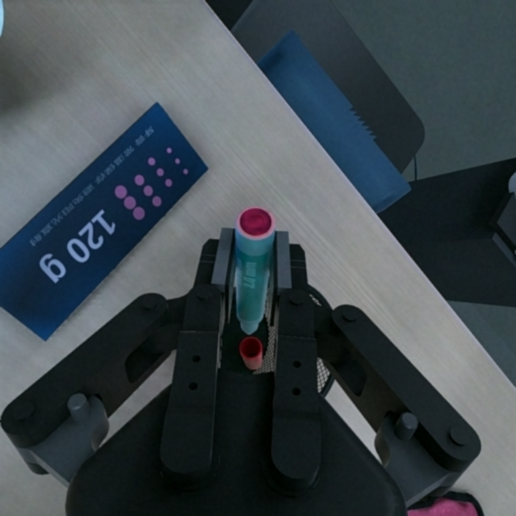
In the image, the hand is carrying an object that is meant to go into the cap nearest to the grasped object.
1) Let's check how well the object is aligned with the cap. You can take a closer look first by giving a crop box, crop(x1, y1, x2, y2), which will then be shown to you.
crop(200, 280, 300, 380)
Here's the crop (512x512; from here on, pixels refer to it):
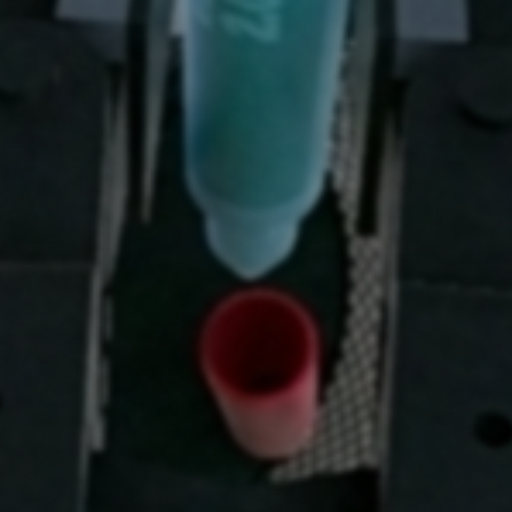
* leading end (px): (249, 267)
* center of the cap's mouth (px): (258, 345)
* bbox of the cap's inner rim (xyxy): [210, 298, 306, 394]
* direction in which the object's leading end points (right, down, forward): [-0.04, 0.48, 0.88]
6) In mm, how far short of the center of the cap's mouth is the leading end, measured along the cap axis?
Hard to tell from nearly end-on: roughly 10 to 43 mm. A look from the side would help.
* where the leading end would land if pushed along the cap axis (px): (260, 329)
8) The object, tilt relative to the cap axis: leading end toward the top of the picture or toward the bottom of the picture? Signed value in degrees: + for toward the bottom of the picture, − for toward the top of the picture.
+2
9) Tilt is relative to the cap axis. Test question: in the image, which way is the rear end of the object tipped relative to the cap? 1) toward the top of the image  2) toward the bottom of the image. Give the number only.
1
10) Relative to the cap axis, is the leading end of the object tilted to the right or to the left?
left
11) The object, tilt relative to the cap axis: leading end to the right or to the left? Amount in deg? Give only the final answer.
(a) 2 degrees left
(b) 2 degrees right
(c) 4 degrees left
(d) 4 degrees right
c
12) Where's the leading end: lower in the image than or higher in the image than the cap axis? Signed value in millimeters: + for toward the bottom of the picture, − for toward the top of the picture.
-2.4
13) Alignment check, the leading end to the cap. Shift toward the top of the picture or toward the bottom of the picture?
down
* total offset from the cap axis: 2.4 mm
